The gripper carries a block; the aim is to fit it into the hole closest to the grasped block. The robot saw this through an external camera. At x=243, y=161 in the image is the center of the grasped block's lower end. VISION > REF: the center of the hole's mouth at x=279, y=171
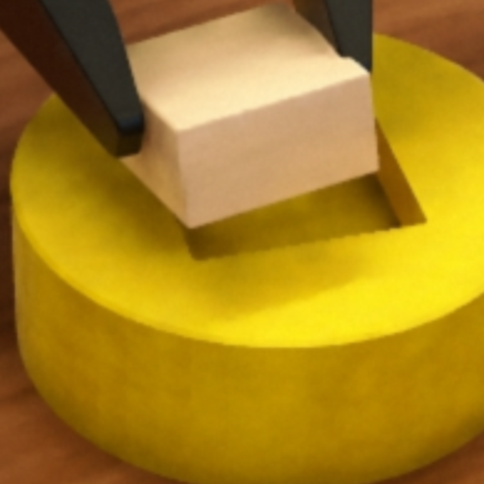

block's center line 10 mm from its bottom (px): x=235, y=97
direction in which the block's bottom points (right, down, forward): [0.10, 0.86, 0.50]
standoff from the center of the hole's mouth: 9 mm
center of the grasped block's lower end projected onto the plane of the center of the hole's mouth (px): x=242, y=211
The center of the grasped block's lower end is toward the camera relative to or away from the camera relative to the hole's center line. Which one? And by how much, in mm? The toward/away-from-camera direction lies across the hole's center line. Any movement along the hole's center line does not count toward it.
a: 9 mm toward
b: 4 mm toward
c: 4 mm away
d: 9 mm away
a
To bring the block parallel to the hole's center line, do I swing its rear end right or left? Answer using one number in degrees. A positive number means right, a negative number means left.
6.7
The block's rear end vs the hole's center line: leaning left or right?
left
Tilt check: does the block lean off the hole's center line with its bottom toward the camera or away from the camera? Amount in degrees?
9.3° toward
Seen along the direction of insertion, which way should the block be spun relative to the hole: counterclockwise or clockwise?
It should be spun clockwise.
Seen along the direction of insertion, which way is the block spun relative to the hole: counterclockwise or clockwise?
It's spun counterclockwise.
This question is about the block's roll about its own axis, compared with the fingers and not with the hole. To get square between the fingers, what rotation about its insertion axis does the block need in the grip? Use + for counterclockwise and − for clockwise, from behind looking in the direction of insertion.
-7.3°
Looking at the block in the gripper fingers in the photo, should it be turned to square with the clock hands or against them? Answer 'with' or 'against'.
with
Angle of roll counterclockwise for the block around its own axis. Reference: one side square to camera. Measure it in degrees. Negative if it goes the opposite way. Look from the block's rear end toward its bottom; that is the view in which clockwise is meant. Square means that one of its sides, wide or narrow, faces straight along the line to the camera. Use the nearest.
21.1
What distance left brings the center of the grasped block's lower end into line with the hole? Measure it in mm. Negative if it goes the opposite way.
-5
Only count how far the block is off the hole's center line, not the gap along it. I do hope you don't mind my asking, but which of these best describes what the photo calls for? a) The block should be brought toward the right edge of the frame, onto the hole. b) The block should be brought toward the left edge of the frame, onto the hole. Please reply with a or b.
a
